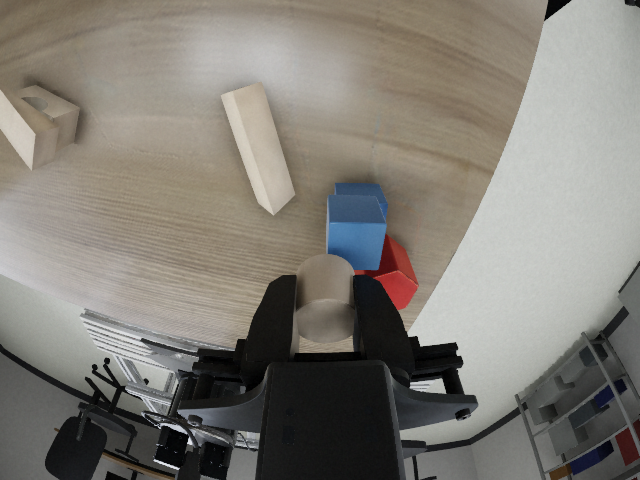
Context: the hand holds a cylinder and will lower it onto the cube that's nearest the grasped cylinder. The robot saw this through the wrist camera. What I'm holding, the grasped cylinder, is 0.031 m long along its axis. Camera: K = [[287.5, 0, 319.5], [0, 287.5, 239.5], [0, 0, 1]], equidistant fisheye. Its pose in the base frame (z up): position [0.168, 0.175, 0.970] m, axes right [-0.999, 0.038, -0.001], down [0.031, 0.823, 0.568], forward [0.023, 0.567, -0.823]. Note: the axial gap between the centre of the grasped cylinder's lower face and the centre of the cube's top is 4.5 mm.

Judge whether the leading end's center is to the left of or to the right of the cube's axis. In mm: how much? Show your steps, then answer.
Leading end at (325, 276), cube at (355, 248)
Gap along the axis ≈ 4.5 mm
Pushed straight on, it lands at (325, 270)
Its miss has a component of 32.3 px to the left
Scale that way ≈ 2.02 px/mm
Offset = 32.3 / 2.02 = 16.0 mm
So: 16.0 mm left

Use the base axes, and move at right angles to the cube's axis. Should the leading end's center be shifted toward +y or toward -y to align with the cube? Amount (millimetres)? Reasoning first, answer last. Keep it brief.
Move to the right ≈ 16.0 mm, along [-1.00, -0.07, 0.00]
Move further from the camera ≈ -12.6 mm, along [-0.07, 1.00, 0.00]
y: 16.0 × -0.07 + -12.6 × 1.0 = -13.7 mm
So: 13.7 mm -y

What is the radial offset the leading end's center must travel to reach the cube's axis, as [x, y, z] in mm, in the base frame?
[-15.1, -13.7, 0.0]

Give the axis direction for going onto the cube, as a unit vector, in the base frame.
[0.00, 0.00, -1.00]

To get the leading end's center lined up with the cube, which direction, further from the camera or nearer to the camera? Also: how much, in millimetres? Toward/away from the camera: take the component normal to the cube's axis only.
12.6 mm nearer

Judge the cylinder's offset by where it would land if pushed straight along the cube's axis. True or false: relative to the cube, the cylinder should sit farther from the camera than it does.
False

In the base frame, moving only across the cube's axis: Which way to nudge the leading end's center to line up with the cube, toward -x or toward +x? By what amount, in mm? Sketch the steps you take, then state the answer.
Move to the right ≈ 16.0 mm, along [-1.00, -0.07, 0.00]
Move further from the camera ≈ -12.6 mm, along [-0.07, 1.00, 0.00]
x: 16.0 × -1.0 + -12.6 × -0.07 = -15.1 mm
So: 15.1 mm -x

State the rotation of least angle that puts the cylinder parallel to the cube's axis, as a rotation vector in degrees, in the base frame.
[-1, 0, 0]

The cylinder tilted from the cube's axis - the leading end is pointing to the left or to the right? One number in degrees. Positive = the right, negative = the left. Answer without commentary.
0

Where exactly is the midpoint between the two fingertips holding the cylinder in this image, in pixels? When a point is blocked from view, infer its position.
(325, 292)

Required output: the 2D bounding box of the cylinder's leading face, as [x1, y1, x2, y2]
[296, 253, 354, 297]

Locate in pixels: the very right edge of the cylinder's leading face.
(354, 274)

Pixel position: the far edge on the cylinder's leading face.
(328, 297)

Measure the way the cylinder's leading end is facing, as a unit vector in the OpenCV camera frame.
[0.00, -0.55, 0.84]

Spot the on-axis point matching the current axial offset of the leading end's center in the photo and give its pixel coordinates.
(356, 253)

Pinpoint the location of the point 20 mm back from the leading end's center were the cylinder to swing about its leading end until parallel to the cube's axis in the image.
(326, 306)
